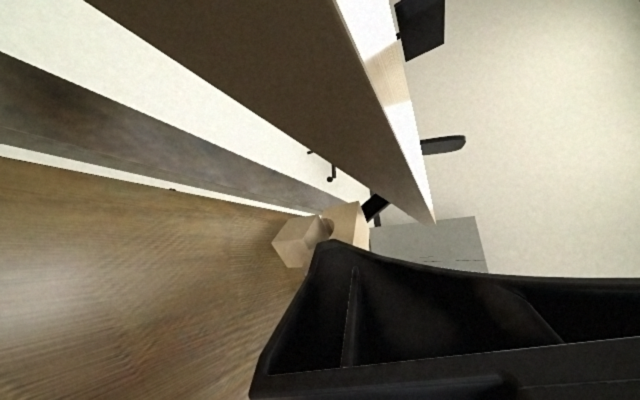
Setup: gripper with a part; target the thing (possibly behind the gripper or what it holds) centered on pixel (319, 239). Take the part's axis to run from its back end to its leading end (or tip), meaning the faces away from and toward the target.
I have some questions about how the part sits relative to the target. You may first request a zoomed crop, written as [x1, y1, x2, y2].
[250, 200, 410, 360]
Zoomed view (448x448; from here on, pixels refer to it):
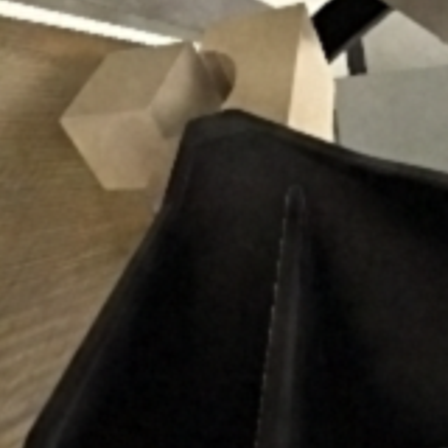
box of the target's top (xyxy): [147, 35, 229, 194]

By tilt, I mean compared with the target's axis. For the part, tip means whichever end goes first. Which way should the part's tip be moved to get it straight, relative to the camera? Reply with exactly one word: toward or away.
away

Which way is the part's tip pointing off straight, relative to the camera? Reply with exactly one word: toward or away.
toward
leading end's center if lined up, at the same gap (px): (207,110)

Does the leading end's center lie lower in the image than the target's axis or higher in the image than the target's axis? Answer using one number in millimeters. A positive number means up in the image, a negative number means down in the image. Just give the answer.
-6
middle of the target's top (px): (193,111)
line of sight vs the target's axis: 59 degrees
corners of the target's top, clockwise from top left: (191,35), (229,111), (195,194), (147,112)

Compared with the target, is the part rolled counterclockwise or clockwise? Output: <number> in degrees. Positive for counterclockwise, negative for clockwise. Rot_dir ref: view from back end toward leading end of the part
1

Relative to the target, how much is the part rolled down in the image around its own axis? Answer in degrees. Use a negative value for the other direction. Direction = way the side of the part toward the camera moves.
1
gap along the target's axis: 4 mm
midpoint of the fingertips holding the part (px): (238,163)

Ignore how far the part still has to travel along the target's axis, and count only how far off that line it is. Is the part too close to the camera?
Yes.

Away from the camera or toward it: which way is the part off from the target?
toward
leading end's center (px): (203,135)

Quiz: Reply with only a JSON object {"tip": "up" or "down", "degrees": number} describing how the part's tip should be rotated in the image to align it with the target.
{"tip": "up", "degrees": 3}

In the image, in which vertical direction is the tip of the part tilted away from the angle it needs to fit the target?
Down
